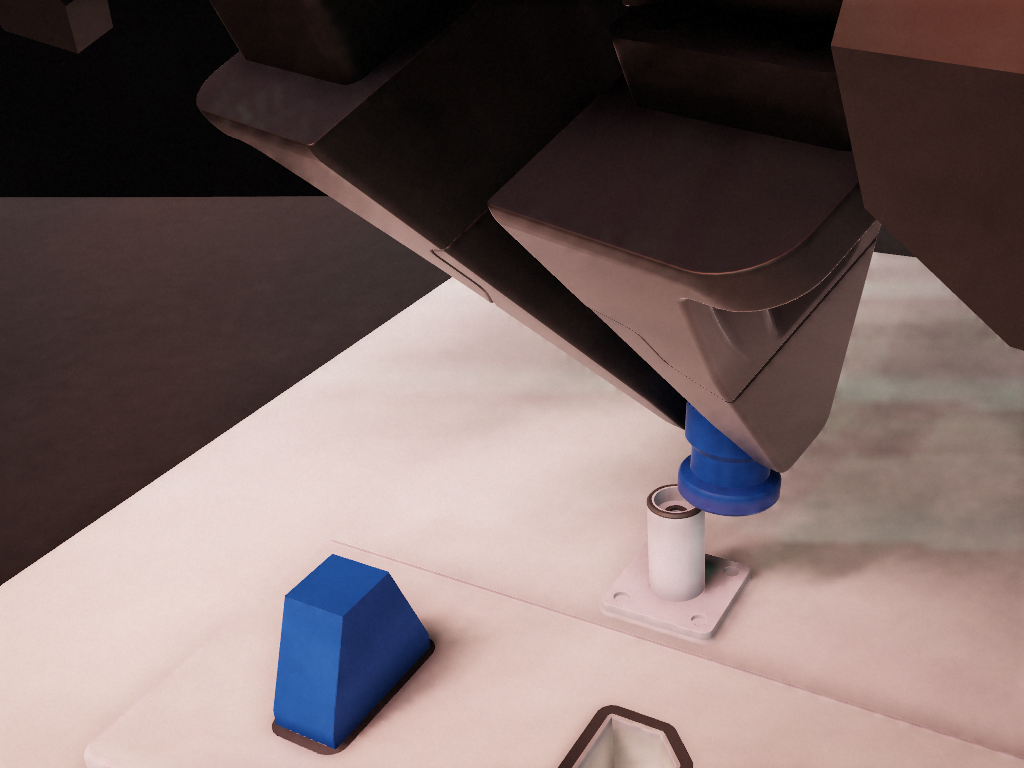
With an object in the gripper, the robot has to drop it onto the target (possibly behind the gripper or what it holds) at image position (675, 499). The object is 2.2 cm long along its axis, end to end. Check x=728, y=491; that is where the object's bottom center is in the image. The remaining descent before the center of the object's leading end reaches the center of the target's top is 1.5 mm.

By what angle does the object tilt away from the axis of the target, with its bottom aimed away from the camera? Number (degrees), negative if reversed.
-3
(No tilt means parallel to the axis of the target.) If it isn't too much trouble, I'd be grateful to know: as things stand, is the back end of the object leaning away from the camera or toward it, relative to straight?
Away
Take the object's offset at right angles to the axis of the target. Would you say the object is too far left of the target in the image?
No
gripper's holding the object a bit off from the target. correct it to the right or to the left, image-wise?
to the left
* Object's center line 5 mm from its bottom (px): x=730, y=460
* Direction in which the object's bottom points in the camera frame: [0.01, 0.90, 0.43]
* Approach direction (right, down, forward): [0.08, 0.88, 0.47]
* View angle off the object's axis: 60°
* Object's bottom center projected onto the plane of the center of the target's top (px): x=727, y=500
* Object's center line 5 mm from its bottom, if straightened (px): x=728, y=461
